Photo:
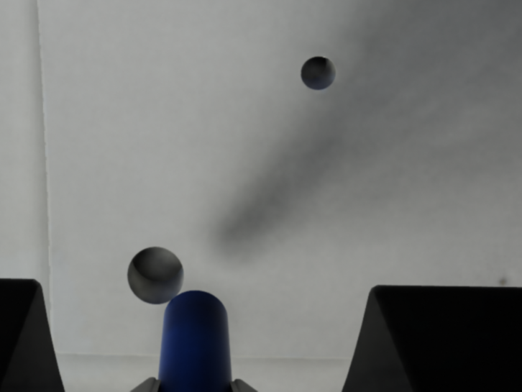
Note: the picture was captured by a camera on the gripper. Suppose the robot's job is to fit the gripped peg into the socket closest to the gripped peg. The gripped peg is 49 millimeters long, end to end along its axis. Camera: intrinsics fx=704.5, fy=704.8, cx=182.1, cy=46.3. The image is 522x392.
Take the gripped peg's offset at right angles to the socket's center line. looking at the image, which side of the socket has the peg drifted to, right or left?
right

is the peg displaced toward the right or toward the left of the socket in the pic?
toward the right

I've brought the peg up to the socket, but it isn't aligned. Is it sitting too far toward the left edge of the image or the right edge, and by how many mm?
The right edge, 11.7 mm
